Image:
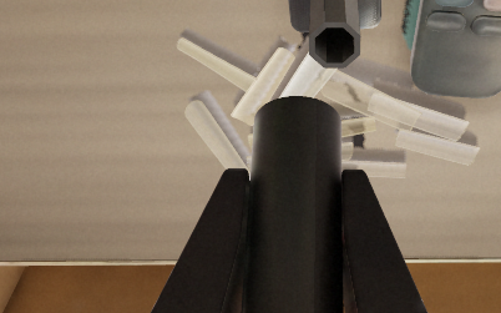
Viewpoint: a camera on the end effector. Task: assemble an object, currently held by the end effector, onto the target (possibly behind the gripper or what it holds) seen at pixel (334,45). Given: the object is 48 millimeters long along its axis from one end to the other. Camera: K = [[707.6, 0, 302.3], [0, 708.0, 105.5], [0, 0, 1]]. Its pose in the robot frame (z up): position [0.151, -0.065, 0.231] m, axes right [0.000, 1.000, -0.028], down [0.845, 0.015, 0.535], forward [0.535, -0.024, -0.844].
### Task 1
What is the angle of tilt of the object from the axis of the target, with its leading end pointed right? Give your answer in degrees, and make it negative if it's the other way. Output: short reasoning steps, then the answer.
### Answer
Leading end at (297, 124)
30 mm back along its center line: (293, 265)
If it were straight, that would be at (291, 229)
The difference has a component of 1.9 px right
At about 6.11 px/mm, that's 1.9 / 6.11 = 0.3 mm
Its tail end leans asin(0.3 / 30) = 1° that way, so its leading end points left
=> -1
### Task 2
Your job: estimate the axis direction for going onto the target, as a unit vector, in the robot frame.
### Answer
[0.00, 0.00, -1.00]
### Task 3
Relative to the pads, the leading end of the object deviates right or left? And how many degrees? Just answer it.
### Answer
0°
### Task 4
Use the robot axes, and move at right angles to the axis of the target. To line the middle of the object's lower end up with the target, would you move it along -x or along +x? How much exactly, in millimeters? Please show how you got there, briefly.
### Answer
Move right ≈ 7.5 mm, along [0.01, 1.00, 0.00]
Move to the far side ≈ -0.1 mm, along [1.00, -0.01, 0.00]
x: 7.5 × 0.01 + -0.1 × 1.0 = 0.0 mm
=> 0.0 mm
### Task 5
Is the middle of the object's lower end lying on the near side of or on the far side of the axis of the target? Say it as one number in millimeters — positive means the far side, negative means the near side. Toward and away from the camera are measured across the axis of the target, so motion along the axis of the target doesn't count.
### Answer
0.1
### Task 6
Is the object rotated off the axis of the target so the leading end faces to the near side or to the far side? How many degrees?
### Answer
18° to the near side
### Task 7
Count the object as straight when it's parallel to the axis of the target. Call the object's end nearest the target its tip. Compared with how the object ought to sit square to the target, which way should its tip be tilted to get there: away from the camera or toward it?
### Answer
Away from the camera
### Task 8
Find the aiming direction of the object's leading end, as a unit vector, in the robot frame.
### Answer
[-0.31, -0.01, -0.95]
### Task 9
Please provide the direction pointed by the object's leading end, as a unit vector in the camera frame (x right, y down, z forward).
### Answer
[0.02, -0.77, 0.63]
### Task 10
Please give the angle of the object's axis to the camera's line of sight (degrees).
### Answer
52
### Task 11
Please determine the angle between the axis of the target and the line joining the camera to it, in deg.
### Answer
27
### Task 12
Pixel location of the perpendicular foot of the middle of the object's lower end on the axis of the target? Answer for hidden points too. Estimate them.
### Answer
(336, 124)
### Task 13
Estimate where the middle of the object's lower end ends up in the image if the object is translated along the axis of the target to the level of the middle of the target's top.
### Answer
(302, 45)
